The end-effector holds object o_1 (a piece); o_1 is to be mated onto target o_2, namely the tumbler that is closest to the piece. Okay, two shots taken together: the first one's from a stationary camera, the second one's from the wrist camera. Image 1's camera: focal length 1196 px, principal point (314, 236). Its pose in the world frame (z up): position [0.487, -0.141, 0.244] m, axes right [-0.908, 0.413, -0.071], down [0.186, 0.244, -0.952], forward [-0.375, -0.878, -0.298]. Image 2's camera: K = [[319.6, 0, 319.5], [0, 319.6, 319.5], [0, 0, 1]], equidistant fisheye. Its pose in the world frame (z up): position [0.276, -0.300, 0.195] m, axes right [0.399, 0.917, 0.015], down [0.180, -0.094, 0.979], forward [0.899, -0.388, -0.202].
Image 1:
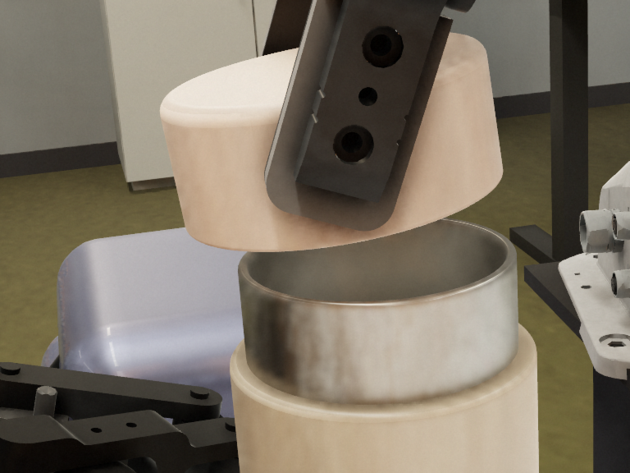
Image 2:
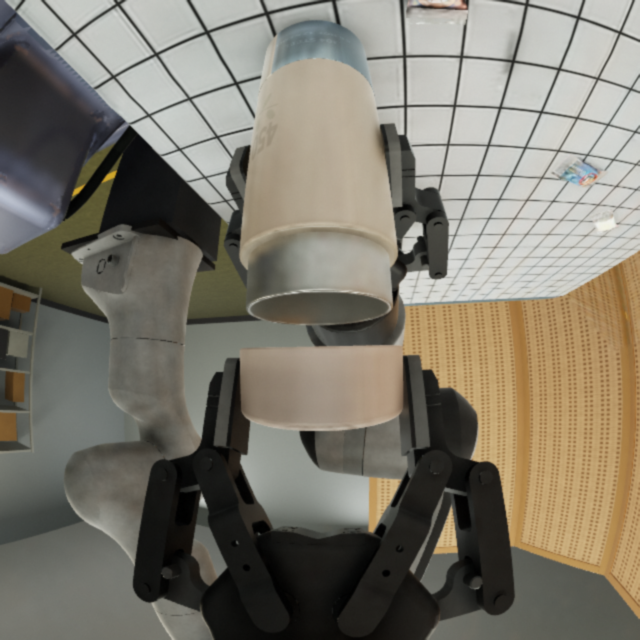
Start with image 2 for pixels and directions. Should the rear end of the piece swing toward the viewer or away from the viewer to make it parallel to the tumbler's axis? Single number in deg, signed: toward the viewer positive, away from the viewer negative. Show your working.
If it were straight, the piece would be seen about 83° from end-on
It's seen about 90° from end-on
Its rear end leans 90 - 83 = 7° away from the viewer, so its leading end points toward the viewer
=> +7
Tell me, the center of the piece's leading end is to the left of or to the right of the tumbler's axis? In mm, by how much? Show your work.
Leading end at (321, 347), tumbler at (319, 312)
Gap along the axis ≈ 12.9 mm
Pushed straight on, it lands at (320, 315)
Its miss has a component of 1.1 px to the right
Scale that way ≈ 2.54 px/mm
Offset = 1.1 / 2.54 = 0.4 mm
=> right, 0.4 mm
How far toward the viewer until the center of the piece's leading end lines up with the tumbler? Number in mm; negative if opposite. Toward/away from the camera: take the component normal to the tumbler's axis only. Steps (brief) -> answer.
Image 2: leading end at (321, 347), tumbler at (319, 312)
Image 1: leading end at (343, 195), tumbler at (375, 254)
Let g be the gap along the axis, d the offset away from image 2's camera, and s the offset to the right in image 2
s ≈ 0.4 mm
In image 2 it looks 13.9 mm out along the axis: 0.97 g + 0.23 d = 13.9
In image 1 it looks -5.8 mm across the axis (right is positive): -1.0 d + 0.05 s = -5.8
Solving: g = 12.9 mm, d = 5.8 mm
=> +5.8
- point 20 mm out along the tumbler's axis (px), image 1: (370, 158)
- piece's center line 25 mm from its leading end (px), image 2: (322, 409)
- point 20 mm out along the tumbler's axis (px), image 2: (320, 364)
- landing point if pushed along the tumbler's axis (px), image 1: (347, 257)
